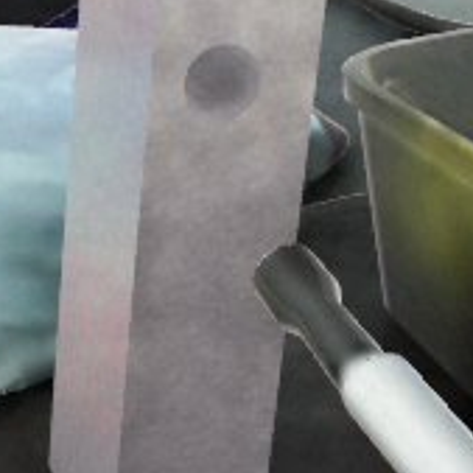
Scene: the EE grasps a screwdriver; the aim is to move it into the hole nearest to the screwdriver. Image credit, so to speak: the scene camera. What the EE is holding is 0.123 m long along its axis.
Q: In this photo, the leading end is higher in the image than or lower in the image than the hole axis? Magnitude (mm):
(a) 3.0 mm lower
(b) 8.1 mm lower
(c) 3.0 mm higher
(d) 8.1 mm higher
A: b
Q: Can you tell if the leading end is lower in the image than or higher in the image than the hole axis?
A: lower
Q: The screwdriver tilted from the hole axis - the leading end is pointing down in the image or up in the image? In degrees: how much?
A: up, 12 deg
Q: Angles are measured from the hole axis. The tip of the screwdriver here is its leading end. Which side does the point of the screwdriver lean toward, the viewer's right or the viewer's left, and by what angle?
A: The viewer's left, 7°
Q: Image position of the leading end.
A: (279, 268)
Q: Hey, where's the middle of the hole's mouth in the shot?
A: (223, 83)
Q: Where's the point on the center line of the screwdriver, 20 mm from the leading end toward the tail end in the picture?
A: (420, 434)
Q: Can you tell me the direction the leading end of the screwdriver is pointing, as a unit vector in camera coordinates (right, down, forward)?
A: [-0.42, -0.46, 0.78]
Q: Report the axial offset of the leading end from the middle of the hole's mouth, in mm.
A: 25.0 mm
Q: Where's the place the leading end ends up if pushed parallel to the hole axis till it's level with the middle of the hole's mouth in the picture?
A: (179, 161)
